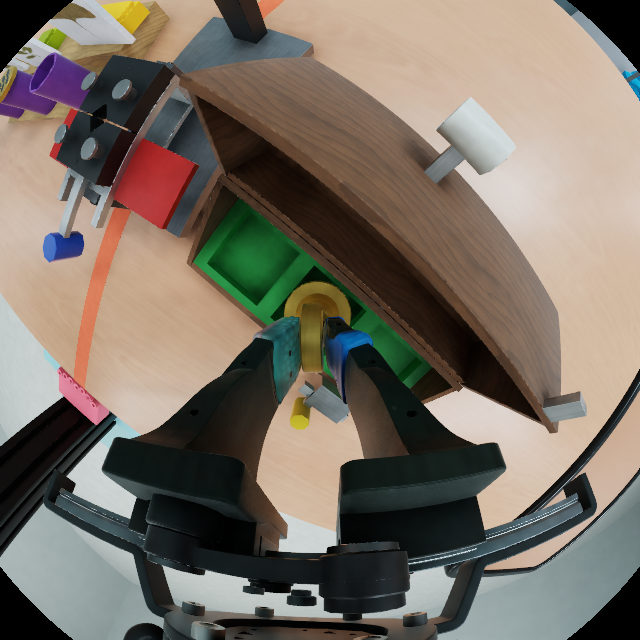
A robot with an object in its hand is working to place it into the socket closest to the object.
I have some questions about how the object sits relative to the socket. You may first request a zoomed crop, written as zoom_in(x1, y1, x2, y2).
zoom_in(210, 230, 380, 400)
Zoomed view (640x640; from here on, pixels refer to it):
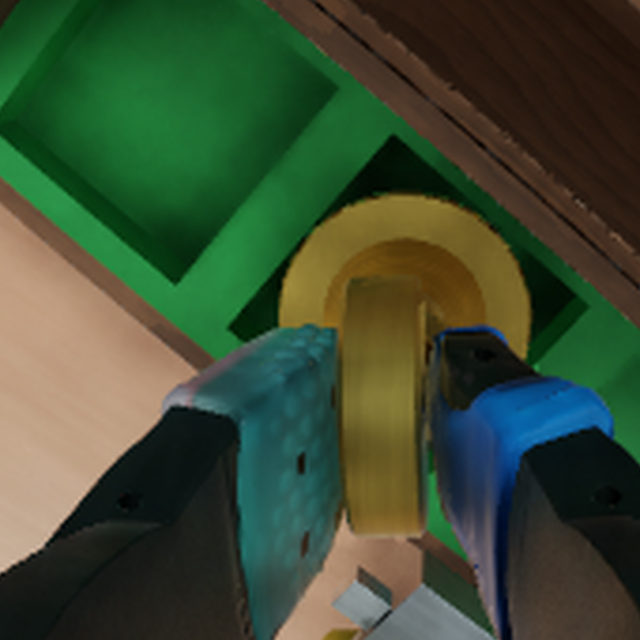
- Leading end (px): (405, 313)
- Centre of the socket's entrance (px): (406, 317)
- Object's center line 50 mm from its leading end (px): (391, 386)
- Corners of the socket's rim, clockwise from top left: (392, 130), (592, 306), (419, 487), (224, 328)
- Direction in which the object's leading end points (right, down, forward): [0.03, -0.19, 0.98]
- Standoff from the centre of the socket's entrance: 2.0 mm
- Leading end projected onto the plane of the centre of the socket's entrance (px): (406, 310)
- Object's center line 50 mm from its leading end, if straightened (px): (388, 422)
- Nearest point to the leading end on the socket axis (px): (406, 320)
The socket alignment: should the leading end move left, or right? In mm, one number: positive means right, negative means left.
0.0
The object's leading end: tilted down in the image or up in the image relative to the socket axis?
Down
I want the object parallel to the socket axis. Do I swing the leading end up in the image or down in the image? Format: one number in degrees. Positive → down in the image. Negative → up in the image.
-5
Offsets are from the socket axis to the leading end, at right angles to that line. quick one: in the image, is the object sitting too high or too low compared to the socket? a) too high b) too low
a
